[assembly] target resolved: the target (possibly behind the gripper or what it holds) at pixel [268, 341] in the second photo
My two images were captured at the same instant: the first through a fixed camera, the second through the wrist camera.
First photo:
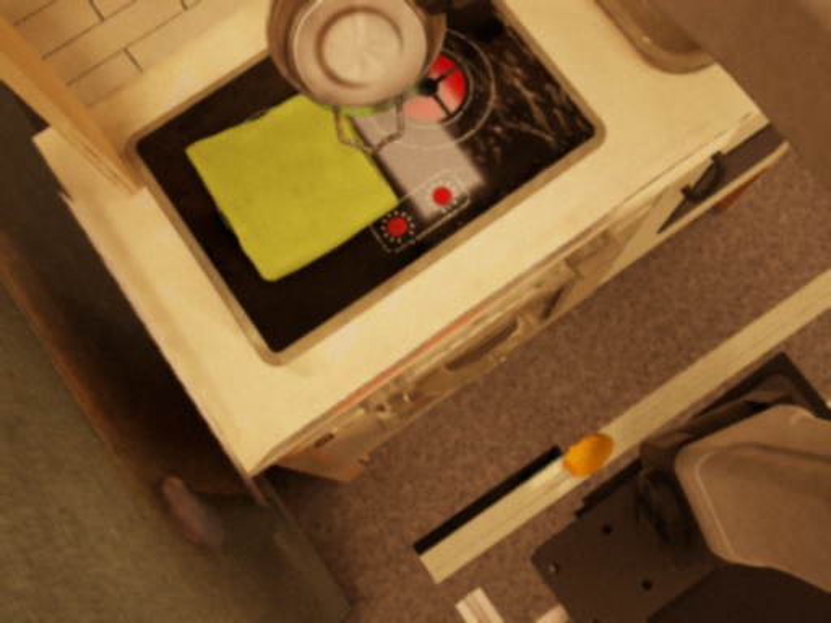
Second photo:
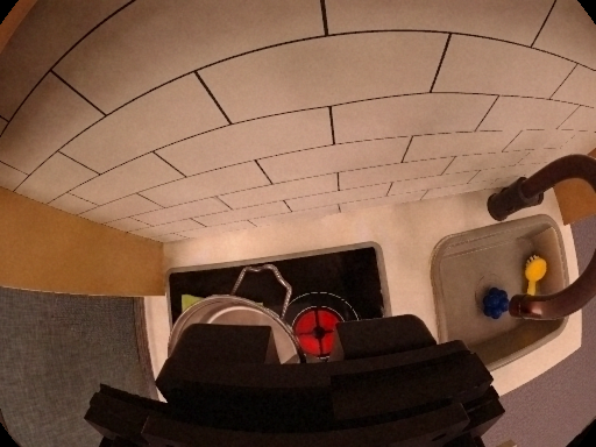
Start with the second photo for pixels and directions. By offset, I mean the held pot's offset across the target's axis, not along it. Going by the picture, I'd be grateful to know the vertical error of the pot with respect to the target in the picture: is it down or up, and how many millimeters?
Up, 9.9 mm
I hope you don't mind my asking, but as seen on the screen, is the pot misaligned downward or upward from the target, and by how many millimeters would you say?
Upward, 9.9 mm
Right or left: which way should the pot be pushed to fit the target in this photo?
It should be pushed to the left.
